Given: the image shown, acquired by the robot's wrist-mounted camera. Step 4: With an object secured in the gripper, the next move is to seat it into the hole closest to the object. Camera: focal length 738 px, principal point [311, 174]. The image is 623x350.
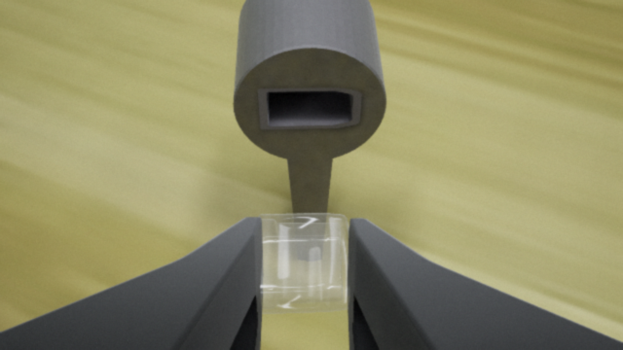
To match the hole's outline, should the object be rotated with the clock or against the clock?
with

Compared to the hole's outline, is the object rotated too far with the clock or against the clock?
against

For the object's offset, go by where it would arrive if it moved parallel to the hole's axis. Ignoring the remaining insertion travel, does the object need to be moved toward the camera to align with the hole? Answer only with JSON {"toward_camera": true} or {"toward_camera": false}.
{"toward_camera": false}

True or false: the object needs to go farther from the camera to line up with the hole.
True

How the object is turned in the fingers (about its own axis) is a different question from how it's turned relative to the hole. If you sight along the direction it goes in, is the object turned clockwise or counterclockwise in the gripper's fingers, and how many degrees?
Counterclockwise, 2 degrees

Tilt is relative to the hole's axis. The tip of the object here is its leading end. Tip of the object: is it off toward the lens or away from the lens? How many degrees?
Toward the lens, 6°

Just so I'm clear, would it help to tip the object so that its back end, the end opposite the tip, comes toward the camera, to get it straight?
Yes

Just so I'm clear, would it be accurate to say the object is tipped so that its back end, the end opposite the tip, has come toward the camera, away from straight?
No

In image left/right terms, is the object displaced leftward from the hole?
Yes

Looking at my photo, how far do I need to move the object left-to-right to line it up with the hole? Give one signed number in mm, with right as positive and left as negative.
+1.9 mm

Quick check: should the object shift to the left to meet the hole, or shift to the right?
It should shift to the right.
